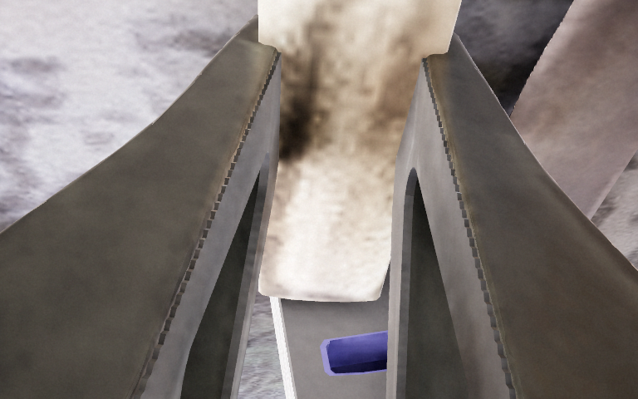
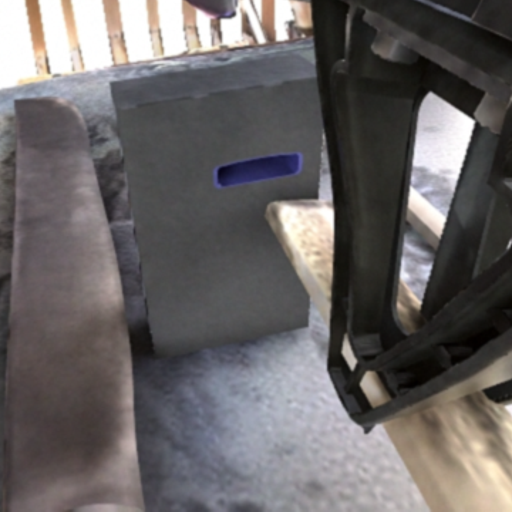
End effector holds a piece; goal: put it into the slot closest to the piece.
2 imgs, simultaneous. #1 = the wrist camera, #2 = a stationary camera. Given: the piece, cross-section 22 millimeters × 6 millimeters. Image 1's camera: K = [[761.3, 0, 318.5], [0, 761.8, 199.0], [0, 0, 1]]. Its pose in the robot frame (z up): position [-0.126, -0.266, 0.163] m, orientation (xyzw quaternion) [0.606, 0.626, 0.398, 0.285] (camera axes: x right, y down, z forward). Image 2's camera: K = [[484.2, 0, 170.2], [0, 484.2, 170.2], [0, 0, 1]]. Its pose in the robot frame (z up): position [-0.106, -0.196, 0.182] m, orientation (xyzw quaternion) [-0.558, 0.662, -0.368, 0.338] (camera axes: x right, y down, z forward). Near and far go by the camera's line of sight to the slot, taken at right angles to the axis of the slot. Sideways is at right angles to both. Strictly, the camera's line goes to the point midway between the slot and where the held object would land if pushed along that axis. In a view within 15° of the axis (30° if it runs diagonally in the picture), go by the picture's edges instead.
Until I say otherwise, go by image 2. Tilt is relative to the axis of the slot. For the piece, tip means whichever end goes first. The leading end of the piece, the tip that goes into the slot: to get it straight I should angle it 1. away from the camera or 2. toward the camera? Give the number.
1
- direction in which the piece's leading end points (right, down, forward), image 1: [-0.06, 0.57, 0.82]
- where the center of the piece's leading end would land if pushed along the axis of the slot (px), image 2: (295, 199)
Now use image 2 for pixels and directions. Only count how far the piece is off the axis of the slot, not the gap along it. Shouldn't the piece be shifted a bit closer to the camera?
Yes
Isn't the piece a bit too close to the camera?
No
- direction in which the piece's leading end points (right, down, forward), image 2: [-0.18, -0.53, 0.83]
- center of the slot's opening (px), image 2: (258, 169)
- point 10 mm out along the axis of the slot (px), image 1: (398, 328)
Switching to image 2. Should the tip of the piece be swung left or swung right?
It should be swung left.
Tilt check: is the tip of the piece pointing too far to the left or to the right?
right
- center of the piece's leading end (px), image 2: (303, 208)
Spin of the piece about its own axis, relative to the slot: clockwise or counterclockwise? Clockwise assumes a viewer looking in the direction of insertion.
clockwise
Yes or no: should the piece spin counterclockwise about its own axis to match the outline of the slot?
yes
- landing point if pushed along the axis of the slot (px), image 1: (317, 297)
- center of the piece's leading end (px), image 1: (319, 286)
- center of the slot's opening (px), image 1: (390, 350)
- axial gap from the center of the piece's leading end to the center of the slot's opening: 5 mm
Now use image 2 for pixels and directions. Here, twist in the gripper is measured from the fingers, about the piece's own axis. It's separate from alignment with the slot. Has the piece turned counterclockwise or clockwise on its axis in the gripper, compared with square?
counterclockwise
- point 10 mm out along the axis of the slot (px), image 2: (271, 188)
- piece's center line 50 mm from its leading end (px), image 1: (344, 99)
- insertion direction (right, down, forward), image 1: [-0.07, 0.53, 0.85]
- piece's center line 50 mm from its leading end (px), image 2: (408, 363)
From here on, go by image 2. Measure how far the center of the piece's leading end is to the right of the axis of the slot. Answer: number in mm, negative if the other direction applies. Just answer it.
4
